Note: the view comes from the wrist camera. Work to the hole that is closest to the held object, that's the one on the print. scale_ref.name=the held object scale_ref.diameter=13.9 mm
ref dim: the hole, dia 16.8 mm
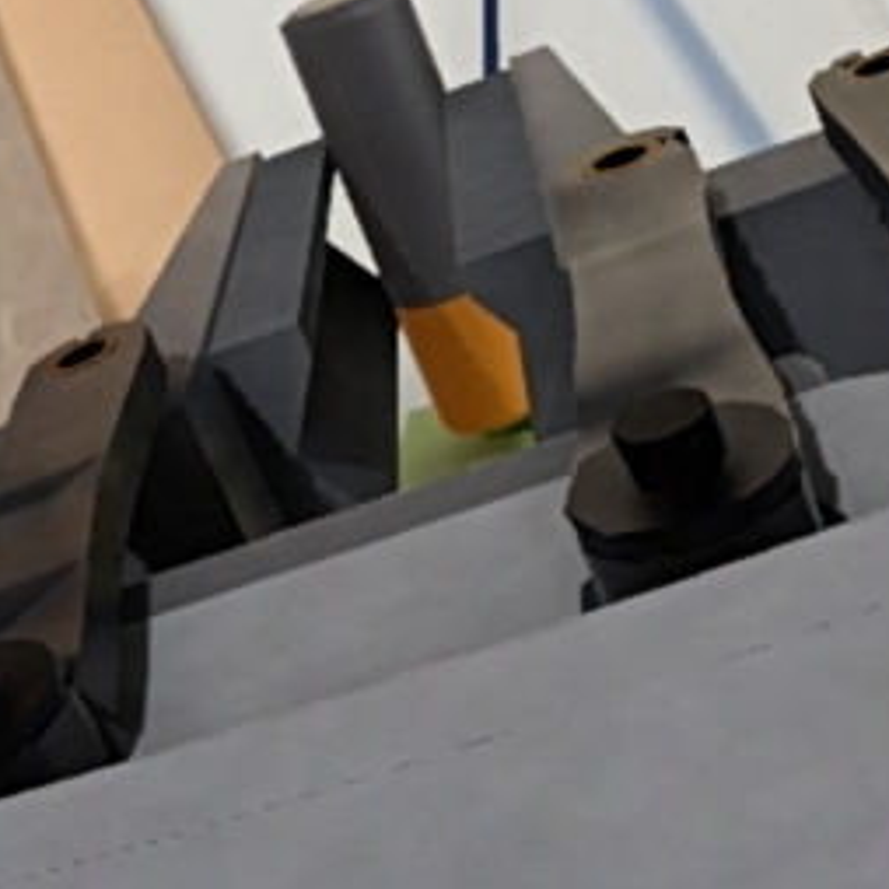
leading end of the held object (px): (504, 415)
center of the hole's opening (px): (544, 407)
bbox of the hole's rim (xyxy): [473, 378, 615, 437]
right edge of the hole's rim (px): (614, 382)
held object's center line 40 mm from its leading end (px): (374, 86)
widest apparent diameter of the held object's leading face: 111 px
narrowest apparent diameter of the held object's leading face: 44 px
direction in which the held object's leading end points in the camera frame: [0.35, 0.87, 0.36]
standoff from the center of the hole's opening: 1 mm
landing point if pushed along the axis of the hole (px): (507, 424)
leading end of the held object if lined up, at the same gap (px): (541, 398)
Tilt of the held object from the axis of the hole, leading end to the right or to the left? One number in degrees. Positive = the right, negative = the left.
2
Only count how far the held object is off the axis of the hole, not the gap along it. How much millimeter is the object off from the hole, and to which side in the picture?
5 mm to the left
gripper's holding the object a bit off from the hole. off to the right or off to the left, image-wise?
to the left
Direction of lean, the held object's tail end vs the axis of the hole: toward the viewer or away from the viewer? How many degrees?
toward, 10°
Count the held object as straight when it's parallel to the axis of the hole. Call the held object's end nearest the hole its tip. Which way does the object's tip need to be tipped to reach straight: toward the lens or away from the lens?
Toward the lens, by 10°.
